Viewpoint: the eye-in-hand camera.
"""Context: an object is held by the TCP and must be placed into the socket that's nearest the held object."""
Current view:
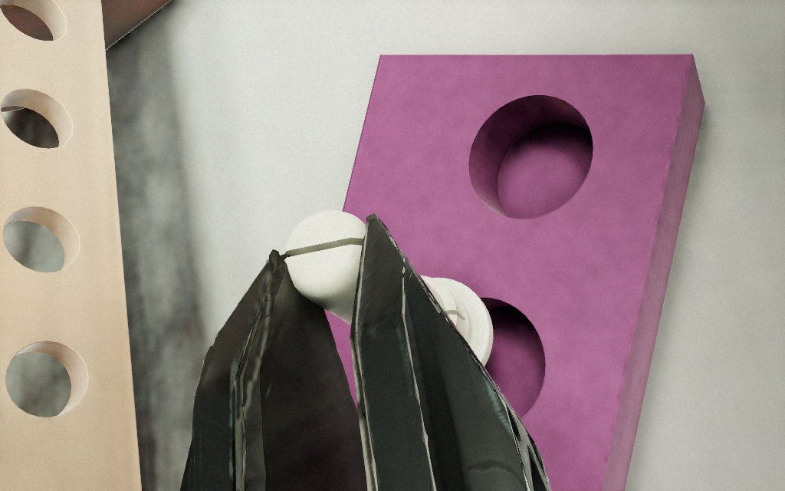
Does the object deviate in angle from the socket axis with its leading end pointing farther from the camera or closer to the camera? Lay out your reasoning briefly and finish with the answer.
Leading end at (438, 339)
50 mm back along its center line: (342, 265)
If it were straight, that would be at (307, 324)
The difference has a component of 24.6 px closer to the camera
At about 4.68 px/mm, that's 24.6 / 4.68 = 5.3 mm
Its tail end leans asin(5.3 / 50) = 6° that way, so its leading end points farther from the camera
=> Farther

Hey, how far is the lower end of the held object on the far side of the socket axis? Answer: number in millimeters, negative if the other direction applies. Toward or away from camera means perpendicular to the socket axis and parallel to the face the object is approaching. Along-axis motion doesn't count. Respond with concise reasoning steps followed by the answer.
Leading end at (438, 339), socket at (481, 362)
Gap along the axis ≈ 5.4 mm
Pushed straight in, it lands at (448, 340)
Its miss has a component of 34.1 px farther from the camera
Scale that way ≈ 3.81 px/mm
Offset = 34.1 / 3.81 = 9.0 mm
=> 9.0

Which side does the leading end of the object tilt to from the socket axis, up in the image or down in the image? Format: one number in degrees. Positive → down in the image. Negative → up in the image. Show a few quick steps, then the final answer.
Leading end at (438, 339)
50 mm back along its center line: (342, 265)
If it were straight, that would be at (307, 324)
The difference has a component of 61.1 px up in the image
At about 5.86 px/mm, that's 61.1 / 5.86 = 10.4 mm
Its tail end leans asin(10.4 / 50) = 12° that way, so its leading end points down in the image
=> 12

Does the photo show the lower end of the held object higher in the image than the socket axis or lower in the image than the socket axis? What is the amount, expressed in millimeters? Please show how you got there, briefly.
Leading end at (438, 339), socket at (481, 362)
Gap along the axis ≈ 5.4 mm
Pushed straight in, it lands at (448, 340)
Its miss has a component of 19.8 px up in the image
Scale that way ≈ 4.2 px/mm
Offset = 19.8 / 4.2 = 4.7 mm
=> Higher, 4.7 mm

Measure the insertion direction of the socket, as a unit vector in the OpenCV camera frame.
[0.51, 0.17, 0.84]

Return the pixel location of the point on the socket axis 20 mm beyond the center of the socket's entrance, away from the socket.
(443, 361)

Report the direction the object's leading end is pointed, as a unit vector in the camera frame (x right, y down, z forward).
[0.39, 0.38, 0.84]

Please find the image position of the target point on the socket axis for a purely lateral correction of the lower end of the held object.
(472, 362)
